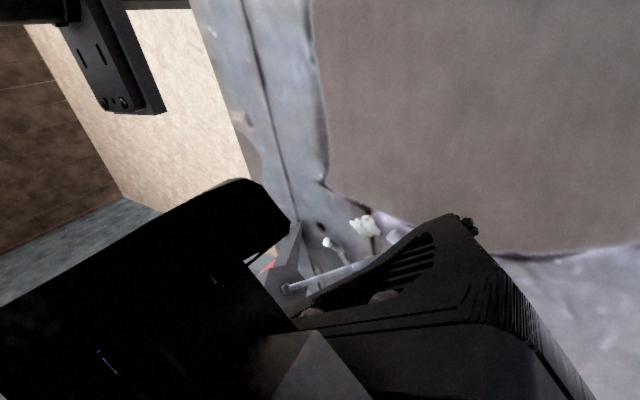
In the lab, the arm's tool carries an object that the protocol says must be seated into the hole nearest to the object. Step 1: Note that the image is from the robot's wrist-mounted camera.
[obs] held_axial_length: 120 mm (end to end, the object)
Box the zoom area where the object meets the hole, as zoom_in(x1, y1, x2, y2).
zoom_in(240, 250, 340, 350)
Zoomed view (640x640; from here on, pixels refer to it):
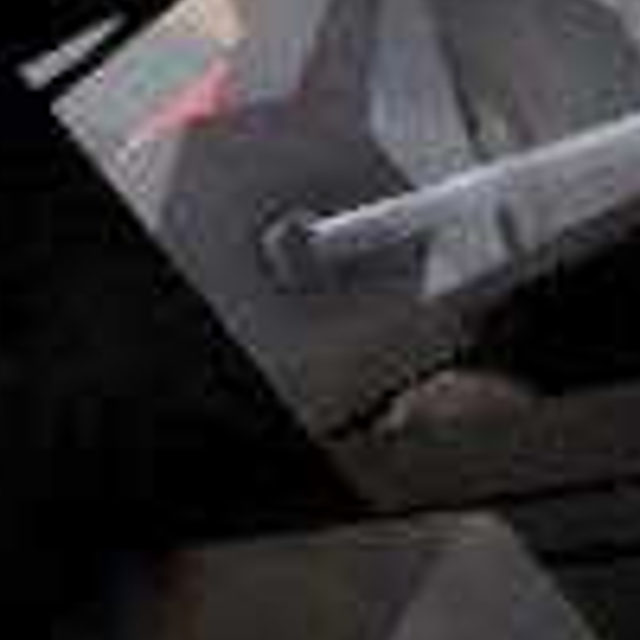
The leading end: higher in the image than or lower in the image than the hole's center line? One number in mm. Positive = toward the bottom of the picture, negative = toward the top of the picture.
0
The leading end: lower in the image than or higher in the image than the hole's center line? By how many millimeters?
0 mm
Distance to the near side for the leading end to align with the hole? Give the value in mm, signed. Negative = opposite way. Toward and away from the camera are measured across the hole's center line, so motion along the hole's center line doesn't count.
-1
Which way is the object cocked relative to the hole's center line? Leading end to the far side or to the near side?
Near side
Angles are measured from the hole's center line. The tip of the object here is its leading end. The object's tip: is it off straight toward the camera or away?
Toward, by 4°.
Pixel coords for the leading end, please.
[295, 253]
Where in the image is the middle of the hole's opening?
[296, 251]
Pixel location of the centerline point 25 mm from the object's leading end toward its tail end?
[440, 203]
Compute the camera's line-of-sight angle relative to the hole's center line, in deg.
28
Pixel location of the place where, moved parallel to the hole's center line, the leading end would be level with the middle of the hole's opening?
[291, 254]
